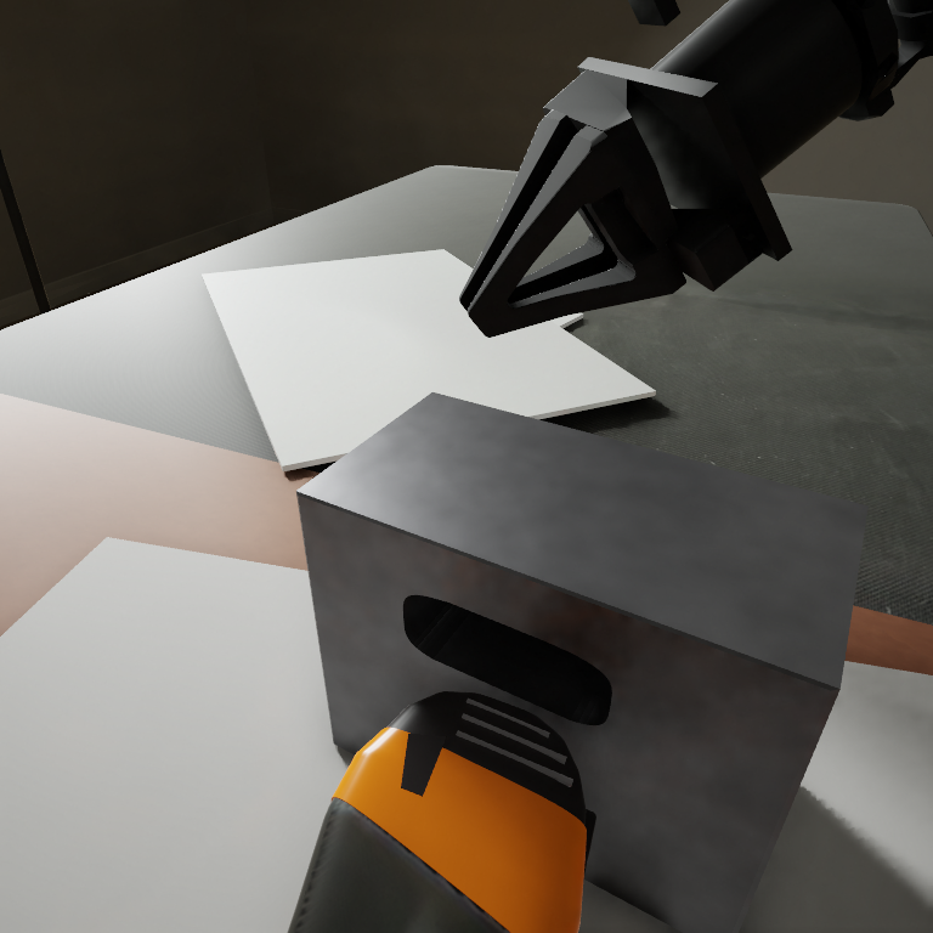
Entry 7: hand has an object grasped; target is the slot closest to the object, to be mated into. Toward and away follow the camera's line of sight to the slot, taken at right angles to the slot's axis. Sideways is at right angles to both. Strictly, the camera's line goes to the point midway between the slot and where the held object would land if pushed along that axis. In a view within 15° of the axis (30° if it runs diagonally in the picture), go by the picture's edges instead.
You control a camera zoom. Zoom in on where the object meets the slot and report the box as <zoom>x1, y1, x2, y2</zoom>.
<zoom>270, 503, 700, 933</zoom>
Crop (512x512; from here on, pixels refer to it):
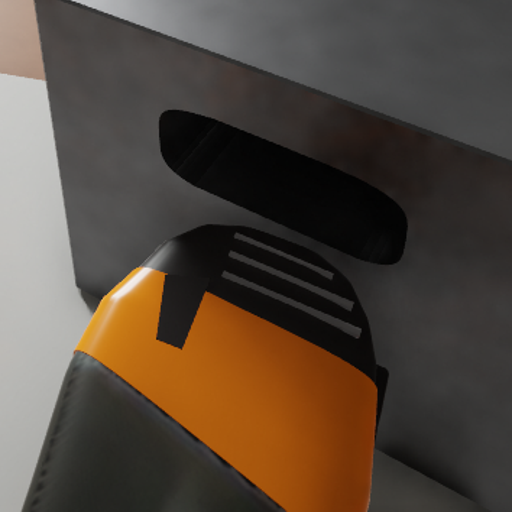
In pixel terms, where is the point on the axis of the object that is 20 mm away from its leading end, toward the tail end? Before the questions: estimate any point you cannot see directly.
(236, 371)
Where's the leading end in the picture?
(276, 255)
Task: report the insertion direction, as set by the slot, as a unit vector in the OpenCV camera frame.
[0.49, -0.46, 0.74]
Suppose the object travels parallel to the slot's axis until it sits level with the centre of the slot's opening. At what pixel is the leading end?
(292, 230)
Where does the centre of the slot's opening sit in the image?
(274, 183)
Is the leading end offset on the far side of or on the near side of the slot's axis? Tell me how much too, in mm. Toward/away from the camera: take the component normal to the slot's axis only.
7.5 mm to the far side
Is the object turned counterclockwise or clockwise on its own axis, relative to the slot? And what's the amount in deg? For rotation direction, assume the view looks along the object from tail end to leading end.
9° clockwise
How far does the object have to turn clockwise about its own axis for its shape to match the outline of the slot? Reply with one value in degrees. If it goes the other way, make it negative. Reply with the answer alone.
-9
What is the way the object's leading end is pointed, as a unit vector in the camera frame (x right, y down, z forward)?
[0.34, -0.61, 0.72]
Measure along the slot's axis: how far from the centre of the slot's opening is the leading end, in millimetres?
6.0 mm
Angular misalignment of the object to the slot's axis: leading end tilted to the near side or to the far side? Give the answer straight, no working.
Near side
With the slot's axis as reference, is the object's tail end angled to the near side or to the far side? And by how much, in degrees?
4° to the far side
